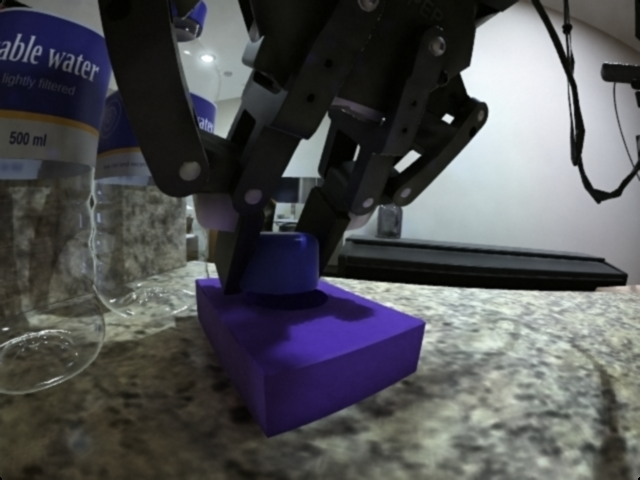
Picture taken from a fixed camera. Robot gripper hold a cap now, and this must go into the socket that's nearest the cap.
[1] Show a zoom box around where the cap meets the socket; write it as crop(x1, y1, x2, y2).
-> crop(180, 190, 350, 360)
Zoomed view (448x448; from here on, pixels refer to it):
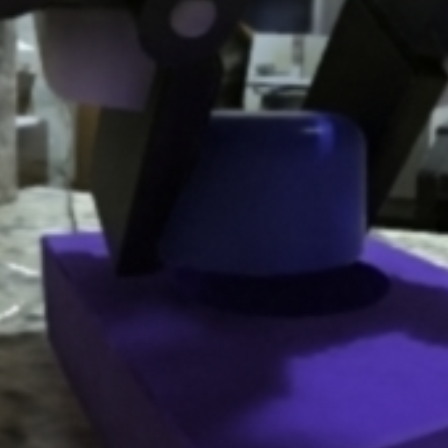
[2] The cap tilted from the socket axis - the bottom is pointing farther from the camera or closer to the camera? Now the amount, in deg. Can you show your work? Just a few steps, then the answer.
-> If it were straight, the cap would be seen about 74° from end-on
It's seen about 77° from end-on
Its back end leans 77 - 74 = 3° farther from the camera, so its bottom points closer to the camera
Answer: 3° closer
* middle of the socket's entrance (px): [281, 278]
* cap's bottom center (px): [259, 249]
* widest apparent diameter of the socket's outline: 219 px
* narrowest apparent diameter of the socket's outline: 69 px
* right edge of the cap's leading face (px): [364, 249]
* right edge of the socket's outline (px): [390, 279]
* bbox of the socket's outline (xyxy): [172, 248, 391, 317]
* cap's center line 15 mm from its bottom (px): [259, 147]
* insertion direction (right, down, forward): [-0.05, 0.99, 0.11]
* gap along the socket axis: 4.6 mm
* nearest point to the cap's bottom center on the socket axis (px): [282, 248]
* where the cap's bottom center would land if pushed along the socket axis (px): [258, 278]
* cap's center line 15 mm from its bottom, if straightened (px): [261, 148]
